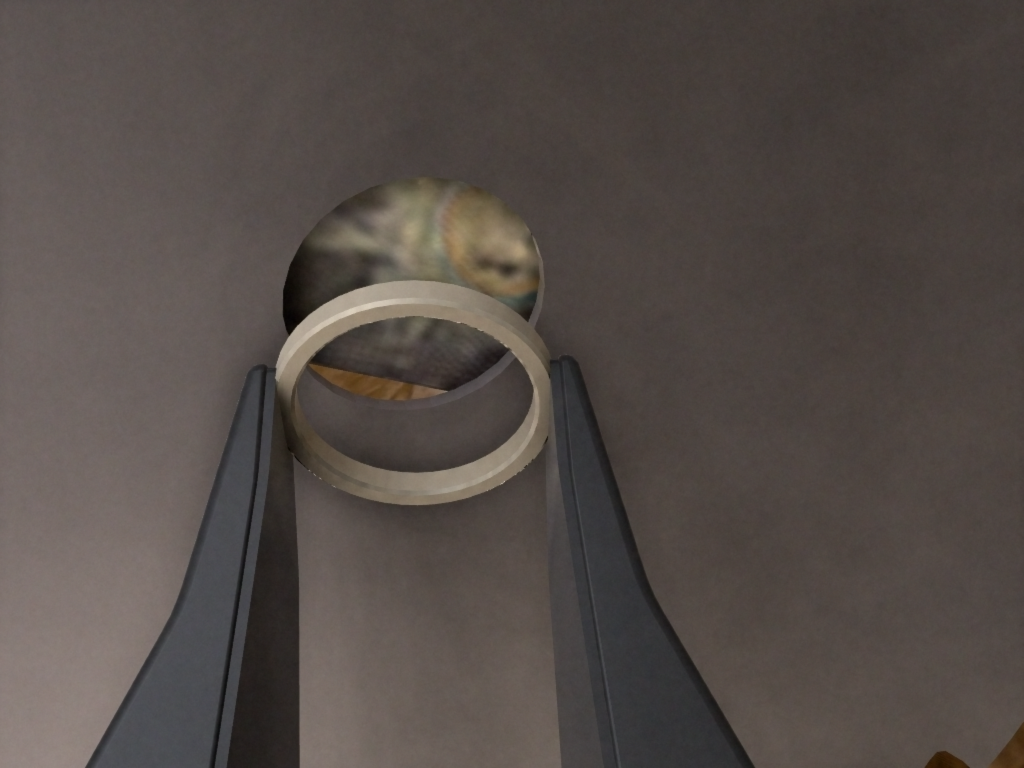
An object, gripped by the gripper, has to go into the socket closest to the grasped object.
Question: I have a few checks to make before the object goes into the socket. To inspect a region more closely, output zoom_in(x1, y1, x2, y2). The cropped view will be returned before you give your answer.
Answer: zoom_in(160, 0, 770, 610)
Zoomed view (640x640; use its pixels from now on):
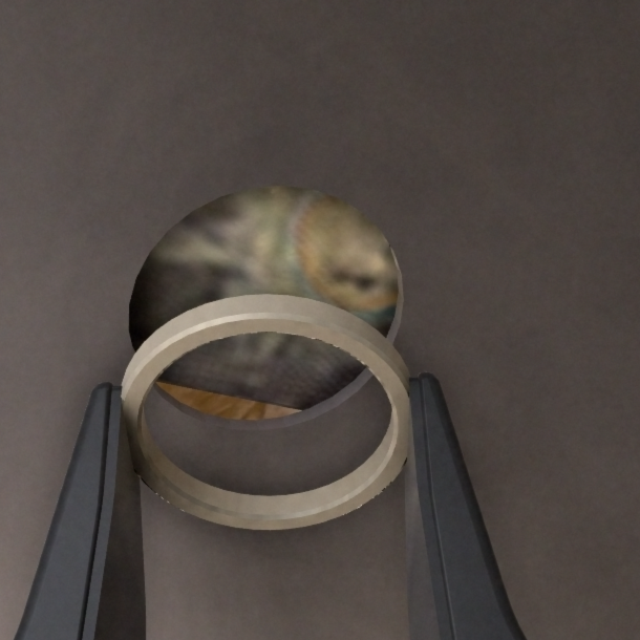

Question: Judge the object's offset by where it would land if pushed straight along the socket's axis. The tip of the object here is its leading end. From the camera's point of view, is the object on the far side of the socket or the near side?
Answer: The far side

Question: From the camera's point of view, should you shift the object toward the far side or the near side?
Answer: The near side

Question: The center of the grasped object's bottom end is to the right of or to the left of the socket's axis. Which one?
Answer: left

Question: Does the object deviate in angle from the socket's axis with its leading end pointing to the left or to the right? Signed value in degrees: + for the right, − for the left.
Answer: 13

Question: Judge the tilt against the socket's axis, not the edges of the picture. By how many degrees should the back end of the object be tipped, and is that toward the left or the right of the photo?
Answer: 13°, toward the right.

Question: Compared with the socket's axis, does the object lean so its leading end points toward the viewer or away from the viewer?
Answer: toward
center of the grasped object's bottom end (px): [268, 409]
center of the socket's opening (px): [269, 314]
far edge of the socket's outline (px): [306, 421]
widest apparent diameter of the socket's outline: 279 px
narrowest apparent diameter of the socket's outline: 238 px
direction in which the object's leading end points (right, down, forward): [-0.05, -0.68, 0.74]
